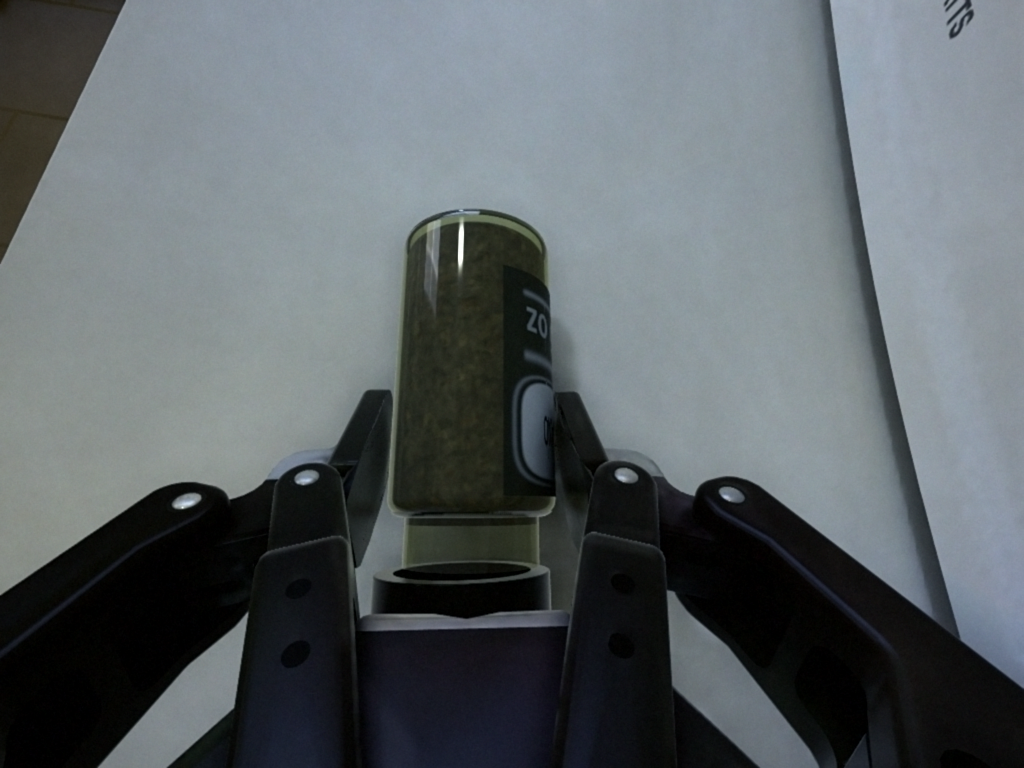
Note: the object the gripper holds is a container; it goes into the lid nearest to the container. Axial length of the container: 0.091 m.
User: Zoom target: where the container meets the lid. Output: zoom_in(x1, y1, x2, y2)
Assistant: zoom_in(270, 120, 740, 590)
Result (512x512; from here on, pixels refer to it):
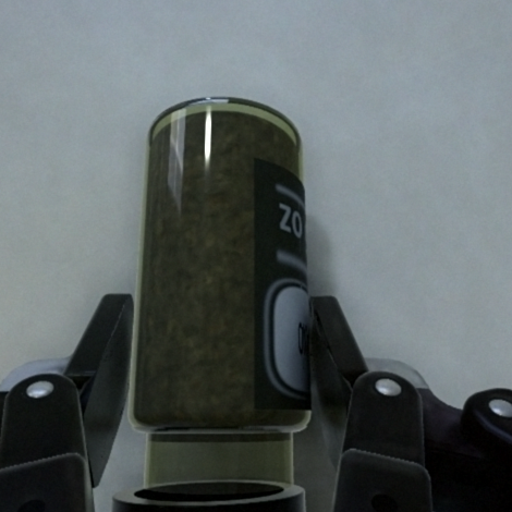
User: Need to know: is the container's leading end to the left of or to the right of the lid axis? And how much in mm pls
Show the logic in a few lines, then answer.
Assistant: Leading end at [219, 484], lid at [210, 490]
Gap along the axis ≈ 1.5 mm
Pushed straight in, it lands at [219, 491]
Its miss has a component of 9.4 px right
Scale that way ≈ 4.29 px/mm
Offset = 9.4 / 4.29 = 2.2 mm
So: 2.2 mm right
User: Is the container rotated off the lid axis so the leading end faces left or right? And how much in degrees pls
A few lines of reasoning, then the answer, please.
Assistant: Leading end at [219, 484]
50 mm back along its center line: [222, 278]
If it were straight, that would be at [220, 278]
The difference has a component of 2.3 px right
At about 3.86 px/mm, that's 2.3 / 3.86 = 0.6 mm
Its tail end leans asin(0.6 / 50) = 1° that way, so its leading end points left
So: 1° left
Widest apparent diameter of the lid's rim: 151 px
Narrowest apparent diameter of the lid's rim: 20 px
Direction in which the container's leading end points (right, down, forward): [0.01, 0.96, -0.26]
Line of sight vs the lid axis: 83°
